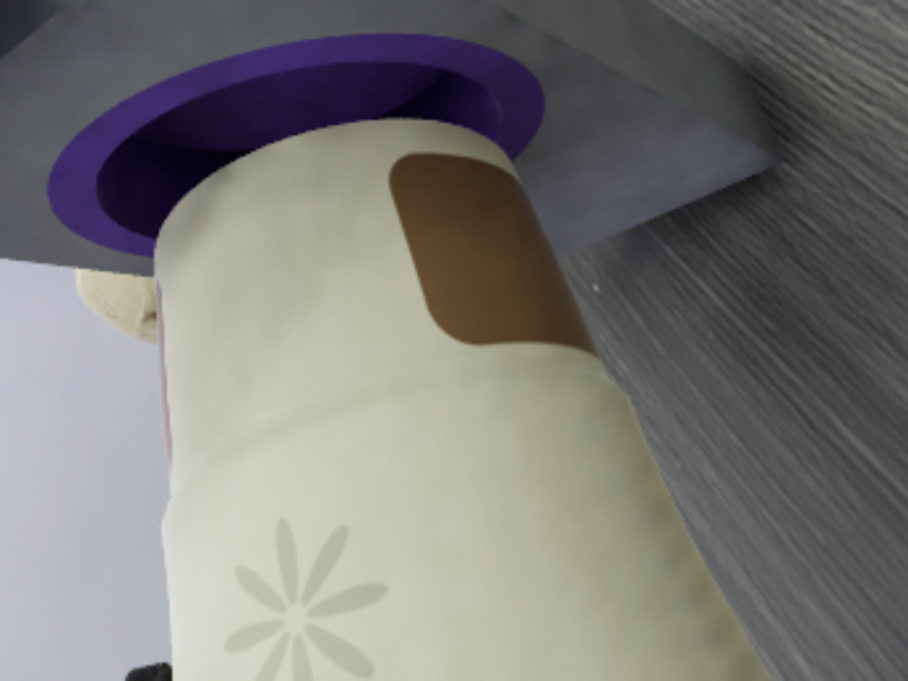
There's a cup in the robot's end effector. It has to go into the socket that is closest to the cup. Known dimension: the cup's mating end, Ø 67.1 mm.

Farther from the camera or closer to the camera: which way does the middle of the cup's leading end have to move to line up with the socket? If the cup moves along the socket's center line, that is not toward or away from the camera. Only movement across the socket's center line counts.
Closer
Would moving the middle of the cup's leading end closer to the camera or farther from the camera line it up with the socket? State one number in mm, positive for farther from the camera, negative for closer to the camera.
-6.8
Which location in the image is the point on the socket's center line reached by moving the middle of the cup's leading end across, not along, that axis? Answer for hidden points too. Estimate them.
[312, 207]
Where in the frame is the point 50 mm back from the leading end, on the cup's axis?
[409, 509]
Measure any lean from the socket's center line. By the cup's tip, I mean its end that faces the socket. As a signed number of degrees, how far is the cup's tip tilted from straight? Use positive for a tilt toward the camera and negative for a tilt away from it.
-8°
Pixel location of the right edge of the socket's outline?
[501, 125]
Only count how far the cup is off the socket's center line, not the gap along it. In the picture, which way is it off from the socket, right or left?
right
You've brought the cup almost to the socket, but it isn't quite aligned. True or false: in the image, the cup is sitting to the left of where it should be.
False
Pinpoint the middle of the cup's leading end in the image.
[339, 216]
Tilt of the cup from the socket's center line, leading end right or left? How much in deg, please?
Left, 1°
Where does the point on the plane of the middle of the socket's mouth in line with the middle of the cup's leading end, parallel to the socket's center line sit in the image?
[330, 177]
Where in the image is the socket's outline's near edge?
[281, 71]
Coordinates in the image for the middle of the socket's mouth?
[304, 167]
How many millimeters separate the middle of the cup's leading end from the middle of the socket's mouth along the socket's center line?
7.6 mm
